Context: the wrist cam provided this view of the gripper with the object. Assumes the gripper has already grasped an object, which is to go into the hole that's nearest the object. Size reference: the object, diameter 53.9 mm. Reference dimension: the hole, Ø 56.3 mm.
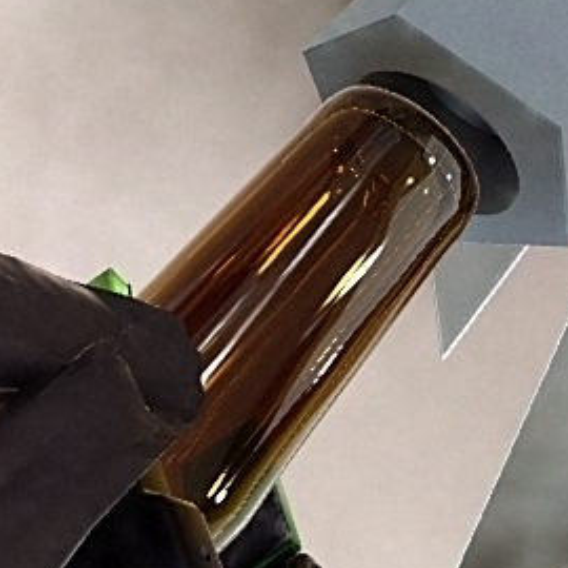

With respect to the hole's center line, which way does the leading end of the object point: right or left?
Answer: Right

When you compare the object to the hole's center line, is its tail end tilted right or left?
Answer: Left

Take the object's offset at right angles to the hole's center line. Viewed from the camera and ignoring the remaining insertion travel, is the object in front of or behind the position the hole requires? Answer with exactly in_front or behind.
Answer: behind

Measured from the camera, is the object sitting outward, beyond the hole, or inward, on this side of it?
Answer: Outward

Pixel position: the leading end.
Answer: (408,147)

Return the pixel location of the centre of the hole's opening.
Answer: (429,146)

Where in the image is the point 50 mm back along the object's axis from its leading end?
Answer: (297,276)

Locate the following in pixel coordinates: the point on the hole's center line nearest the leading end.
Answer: (425,152)

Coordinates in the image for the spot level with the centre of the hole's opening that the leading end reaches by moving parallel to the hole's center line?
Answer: (412,141)
